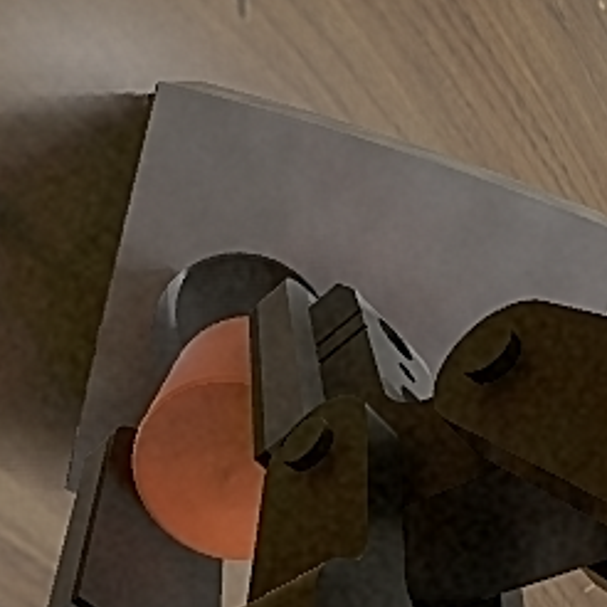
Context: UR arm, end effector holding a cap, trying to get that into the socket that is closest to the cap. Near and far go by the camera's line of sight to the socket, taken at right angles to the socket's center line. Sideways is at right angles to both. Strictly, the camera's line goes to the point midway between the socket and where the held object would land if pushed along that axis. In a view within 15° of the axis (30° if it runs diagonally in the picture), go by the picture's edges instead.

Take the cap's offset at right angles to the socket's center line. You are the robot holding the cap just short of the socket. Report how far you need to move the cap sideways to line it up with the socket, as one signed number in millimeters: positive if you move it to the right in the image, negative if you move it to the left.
-6.3 mm

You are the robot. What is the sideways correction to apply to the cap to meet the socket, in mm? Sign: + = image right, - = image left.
-6.3 mm

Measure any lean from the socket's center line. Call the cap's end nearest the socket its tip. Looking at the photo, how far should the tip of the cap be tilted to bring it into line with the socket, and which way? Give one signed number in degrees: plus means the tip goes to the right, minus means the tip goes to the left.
3°

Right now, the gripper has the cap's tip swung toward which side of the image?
Left

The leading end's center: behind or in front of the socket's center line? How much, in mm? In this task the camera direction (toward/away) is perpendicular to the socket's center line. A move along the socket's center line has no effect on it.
5.8 mm behind

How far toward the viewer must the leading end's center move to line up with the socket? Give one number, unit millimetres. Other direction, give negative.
5.8

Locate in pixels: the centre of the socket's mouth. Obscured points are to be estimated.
(241, 344)

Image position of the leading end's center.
(257, 401)

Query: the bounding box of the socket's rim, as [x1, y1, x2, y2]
[151, 252, 334, 430]

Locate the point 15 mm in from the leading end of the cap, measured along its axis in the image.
(242, 443)

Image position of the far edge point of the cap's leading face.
(217, 470)

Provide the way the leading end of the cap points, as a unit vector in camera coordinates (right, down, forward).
[0.22, -0.44, 0.87]

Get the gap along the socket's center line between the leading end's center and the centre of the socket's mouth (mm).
2.9

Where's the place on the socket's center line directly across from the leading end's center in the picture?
(237, 349)

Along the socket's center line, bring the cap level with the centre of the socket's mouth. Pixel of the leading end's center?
(260, 395)

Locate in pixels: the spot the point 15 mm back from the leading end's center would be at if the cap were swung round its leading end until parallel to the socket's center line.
(238, 439)
